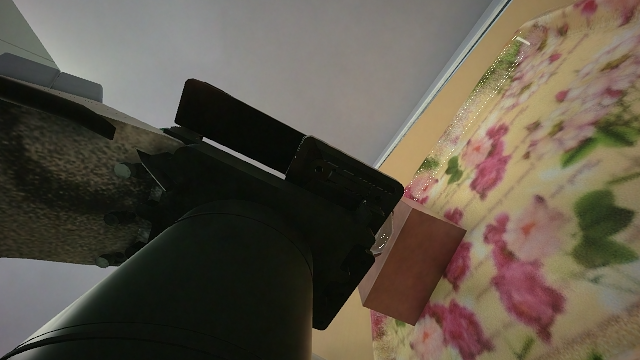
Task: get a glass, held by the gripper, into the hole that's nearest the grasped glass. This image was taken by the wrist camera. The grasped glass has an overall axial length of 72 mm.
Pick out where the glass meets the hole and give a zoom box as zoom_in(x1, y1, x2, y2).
zoom_in(330, 180, 460, 310)
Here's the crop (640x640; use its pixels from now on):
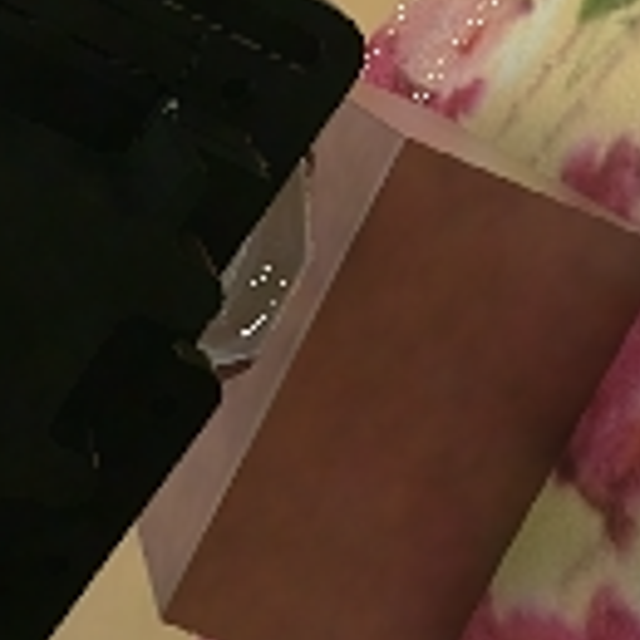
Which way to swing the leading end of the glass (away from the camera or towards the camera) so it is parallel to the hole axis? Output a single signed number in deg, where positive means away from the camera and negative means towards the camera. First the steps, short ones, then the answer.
If it were straight, the glass would be seen about 69° from end-on
It's seen about 53° from end-on
Its rear end leans 69 - 53 = 16° towards the camera, so its leading end points away from the camera
Final answer: -16
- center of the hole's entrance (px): [236, 253]
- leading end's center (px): [222, 244]
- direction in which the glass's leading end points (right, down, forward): [0.87, 0.38, 0.33]
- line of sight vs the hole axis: 68 deg
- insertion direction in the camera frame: [0.92, 0.38, 0.05]
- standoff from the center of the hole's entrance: 6.4 mm
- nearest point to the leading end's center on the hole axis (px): [207, 241]
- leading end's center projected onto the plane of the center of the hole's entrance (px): [253, 256]
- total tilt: 16 deg
